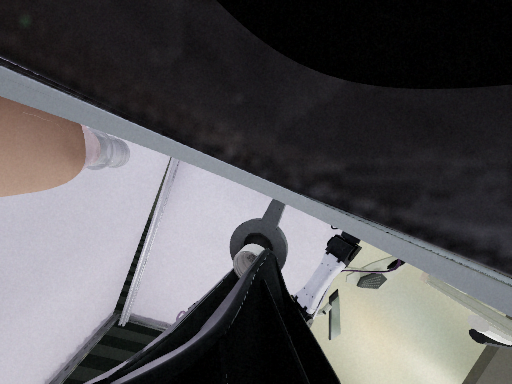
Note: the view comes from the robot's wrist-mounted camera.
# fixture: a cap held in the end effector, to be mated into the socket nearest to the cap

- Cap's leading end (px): (255, 258)
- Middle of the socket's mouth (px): (256, 249)
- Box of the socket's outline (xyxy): [240, 232, 273, 267]
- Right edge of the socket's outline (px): (273, 251)
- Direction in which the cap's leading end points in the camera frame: [0.35, -0.18, 0.92]
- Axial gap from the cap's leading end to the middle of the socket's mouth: 8.6 mm
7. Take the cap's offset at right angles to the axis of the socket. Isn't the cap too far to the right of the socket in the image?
Yes
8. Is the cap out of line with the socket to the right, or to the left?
right
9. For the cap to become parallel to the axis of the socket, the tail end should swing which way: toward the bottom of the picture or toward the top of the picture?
Up
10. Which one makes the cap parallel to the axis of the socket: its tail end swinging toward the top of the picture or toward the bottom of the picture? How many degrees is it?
11.9° up
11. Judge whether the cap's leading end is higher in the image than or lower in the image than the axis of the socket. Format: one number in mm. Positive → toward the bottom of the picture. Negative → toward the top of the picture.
4.6
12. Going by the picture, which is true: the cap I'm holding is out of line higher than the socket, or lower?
lower
